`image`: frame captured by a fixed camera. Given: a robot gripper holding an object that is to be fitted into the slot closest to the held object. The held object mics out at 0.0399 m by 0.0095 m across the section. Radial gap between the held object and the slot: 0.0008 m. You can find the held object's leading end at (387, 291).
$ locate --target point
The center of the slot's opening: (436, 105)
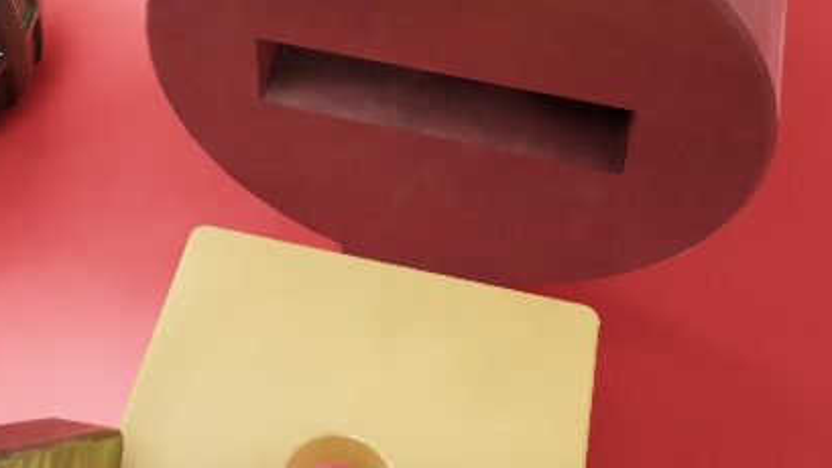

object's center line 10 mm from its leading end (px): (367, 374)
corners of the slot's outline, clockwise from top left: (255, 37), (638, 111), (622, 175), (259, 100)
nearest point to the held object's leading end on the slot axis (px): (385, 291)
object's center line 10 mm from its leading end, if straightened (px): (363, 378)
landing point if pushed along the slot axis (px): (437, 104)

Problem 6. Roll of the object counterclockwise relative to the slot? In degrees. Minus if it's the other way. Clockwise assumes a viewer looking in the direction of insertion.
-1

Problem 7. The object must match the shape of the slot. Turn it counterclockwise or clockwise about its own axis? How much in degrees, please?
counterclockwise, 1 degree

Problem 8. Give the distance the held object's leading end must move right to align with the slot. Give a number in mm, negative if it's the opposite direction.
-0.2

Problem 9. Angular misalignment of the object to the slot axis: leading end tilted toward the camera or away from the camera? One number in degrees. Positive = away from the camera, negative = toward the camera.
5

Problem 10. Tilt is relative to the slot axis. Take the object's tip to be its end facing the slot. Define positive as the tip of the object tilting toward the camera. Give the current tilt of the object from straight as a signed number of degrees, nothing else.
-5

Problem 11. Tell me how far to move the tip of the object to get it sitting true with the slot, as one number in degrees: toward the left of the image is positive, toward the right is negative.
-2°

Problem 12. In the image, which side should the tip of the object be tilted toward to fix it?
Right
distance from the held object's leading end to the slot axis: 0.2 mm
